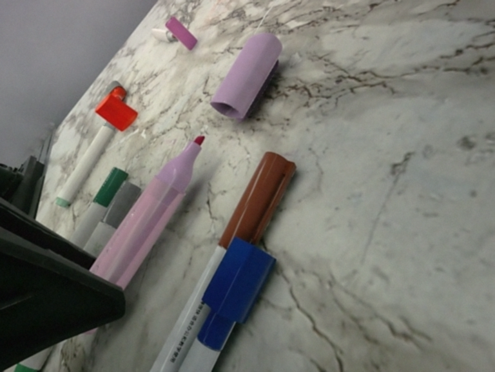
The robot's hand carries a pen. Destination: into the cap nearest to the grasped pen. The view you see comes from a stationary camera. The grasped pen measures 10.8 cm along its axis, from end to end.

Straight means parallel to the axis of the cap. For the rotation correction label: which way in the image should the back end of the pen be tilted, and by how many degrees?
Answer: Right, 2.9°

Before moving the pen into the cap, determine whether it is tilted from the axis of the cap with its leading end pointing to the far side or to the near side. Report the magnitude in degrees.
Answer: 1.2° to the far side

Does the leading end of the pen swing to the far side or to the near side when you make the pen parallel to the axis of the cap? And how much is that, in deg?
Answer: 1.2° to the near side
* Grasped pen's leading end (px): (202, 135)
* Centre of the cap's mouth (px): (226, 110)
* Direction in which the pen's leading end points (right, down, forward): [0.53, -0.84, 0.14]
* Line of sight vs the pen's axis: 78.9°
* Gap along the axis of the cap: 17 mm
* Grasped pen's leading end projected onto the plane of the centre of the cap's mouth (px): (219, 107)
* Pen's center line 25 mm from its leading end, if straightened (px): (178, 176)
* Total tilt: 3.1°
